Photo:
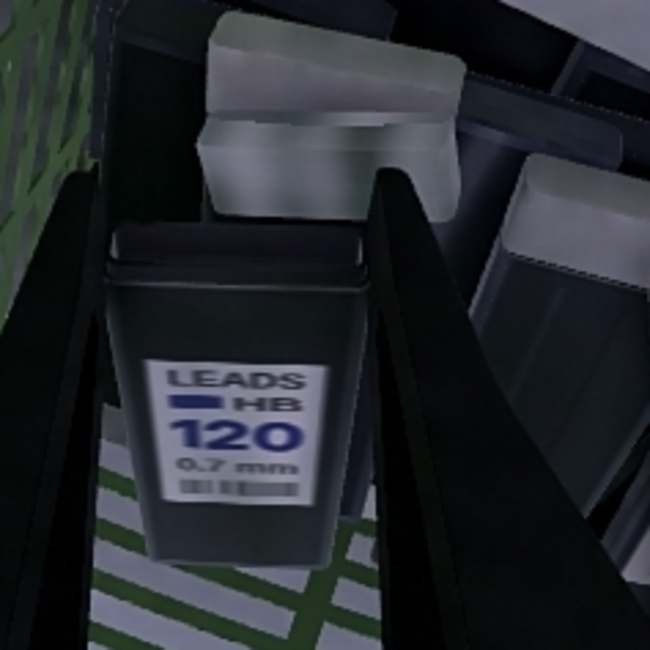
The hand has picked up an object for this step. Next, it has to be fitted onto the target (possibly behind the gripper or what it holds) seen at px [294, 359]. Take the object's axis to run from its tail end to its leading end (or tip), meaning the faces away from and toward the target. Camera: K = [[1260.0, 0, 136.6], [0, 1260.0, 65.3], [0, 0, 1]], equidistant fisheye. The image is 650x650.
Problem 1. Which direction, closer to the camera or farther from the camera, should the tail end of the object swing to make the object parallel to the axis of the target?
closer
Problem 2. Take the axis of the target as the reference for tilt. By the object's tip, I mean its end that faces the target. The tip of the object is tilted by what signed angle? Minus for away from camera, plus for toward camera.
+5°
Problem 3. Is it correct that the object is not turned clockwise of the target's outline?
Yes
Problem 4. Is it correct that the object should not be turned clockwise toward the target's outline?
No
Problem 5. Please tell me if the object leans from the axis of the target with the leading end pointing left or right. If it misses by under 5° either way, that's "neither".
left
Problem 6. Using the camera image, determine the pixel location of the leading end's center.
(240, 405)
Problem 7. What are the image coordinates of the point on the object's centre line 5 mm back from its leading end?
(238, 435)
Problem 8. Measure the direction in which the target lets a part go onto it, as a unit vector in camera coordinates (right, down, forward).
[0.33, -0.60, 0.73]
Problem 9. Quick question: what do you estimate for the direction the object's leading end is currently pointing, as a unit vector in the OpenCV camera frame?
[0.09, -0.72, 0.69]
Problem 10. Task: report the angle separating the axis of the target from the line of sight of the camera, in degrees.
53°
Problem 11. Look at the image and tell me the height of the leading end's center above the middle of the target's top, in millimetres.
12.0 mm
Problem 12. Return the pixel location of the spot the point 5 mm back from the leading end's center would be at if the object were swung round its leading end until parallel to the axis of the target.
(230, 431)
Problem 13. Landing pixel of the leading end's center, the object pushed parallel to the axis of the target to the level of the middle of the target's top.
(261, 344)
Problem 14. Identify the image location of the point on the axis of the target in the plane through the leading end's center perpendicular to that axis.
(274, 420)
